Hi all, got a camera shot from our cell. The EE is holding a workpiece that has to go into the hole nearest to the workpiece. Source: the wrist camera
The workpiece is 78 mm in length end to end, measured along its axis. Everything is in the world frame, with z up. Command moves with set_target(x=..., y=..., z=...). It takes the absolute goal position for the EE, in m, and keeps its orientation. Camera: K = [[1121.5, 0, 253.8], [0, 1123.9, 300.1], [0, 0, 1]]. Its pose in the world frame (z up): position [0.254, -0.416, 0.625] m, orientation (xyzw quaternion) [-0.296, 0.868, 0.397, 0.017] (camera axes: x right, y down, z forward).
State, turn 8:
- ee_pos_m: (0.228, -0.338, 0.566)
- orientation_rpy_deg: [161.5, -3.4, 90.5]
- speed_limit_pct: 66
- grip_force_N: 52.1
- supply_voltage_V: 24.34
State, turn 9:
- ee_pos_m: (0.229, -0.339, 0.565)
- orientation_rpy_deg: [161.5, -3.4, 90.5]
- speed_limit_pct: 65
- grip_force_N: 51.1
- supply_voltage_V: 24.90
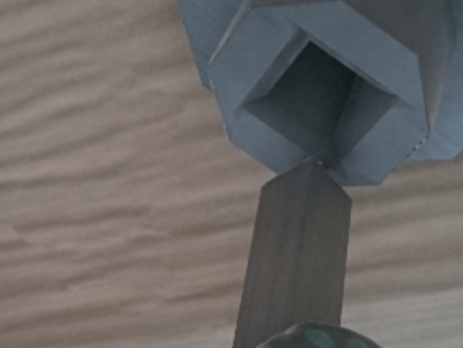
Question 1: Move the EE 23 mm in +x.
set_target(x=0.252, y=-0.339, z=0.565)
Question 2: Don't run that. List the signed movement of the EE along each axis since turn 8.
(0.001, -0.001, -0.001)
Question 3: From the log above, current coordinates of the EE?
(0.229, -0.339, 0.565)
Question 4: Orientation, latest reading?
[161.5, -3.4, 90.5]
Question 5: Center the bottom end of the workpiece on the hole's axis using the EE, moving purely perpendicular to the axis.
set_target(x=0.234, y=-0.347, z=0.565)
